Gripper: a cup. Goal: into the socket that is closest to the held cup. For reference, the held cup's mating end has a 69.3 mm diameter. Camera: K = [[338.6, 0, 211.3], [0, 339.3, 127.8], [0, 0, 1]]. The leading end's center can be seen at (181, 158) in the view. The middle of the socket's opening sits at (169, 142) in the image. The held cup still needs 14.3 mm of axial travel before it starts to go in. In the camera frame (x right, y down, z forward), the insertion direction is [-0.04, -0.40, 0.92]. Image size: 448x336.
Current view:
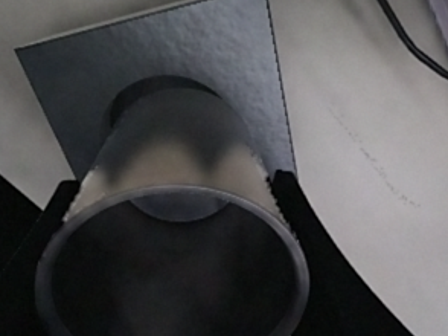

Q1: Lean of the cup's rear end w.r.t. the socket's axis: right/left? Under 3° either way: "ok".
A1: ok
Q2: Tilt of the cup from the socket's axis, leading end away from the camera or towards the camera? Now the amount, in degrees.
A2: 1° away
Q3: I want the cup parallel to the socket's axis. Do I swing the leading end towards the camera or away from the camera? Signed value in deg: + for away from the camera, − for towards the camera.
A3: -1
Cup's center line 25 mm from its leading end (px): (180, 187)
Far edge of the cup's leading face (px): (173, 219)
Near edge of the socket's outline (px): (177, 75)
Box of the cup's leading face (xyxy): [106, 87, 253, 219]
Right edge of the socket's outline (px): (237, 150)
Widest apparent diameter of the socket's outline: 139 px
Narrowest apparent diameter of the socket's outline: 124 px
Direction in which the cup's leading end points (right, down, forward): [-0.06, -0.38, 0.92]
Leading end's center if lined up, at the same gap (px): (167, 156)
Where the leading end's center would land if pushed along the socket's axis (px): (182, 145)
